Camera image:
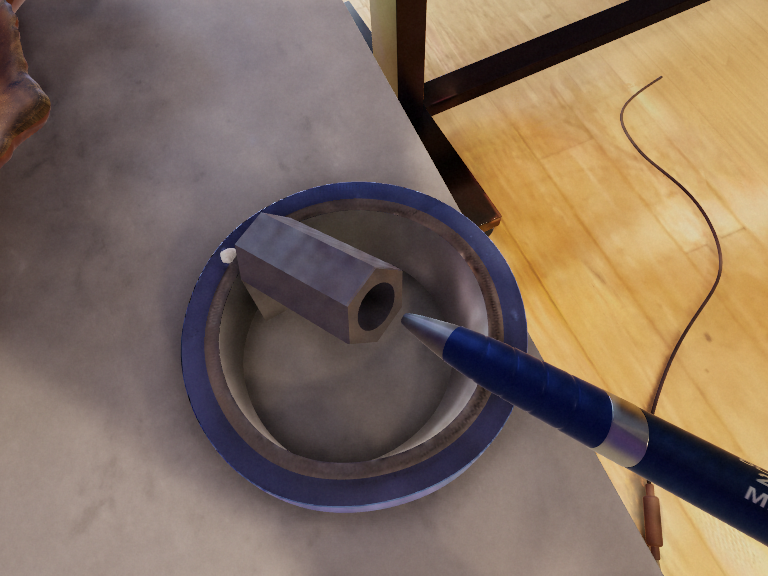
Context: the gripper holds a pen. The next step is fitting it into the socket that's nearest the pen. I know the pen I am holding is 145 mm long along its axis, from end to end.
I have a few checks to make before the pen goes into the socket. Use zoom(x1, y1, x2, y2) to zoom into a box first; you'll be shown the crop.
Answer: zoom(280, 150, 570, 440)
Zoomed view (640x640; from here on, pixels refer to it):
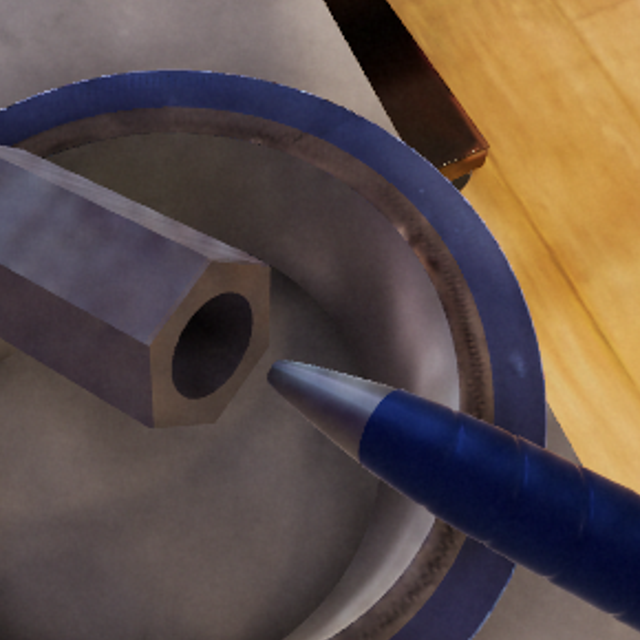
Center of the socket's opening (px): (213, 346)
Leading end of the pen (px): (275, 371)
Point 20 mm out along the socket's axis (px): (363, 425)
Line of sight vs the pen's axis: 61 degrees
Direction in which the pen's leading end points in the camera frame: [-0.75, -0.37, 0.54]
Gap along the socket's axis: 7.4 mm
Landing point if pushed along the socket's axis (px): (223, 344)
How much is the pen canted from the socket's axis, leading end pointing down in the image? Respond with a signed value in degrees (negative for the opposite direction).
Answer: 0
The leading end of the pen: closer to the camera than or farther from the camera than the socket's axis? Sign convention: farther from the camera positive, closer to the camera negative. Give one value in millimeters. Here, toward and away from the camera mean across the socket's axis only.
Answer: 1.6
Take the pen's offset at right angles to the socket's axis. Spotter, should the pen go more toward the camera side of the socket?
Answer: Yes
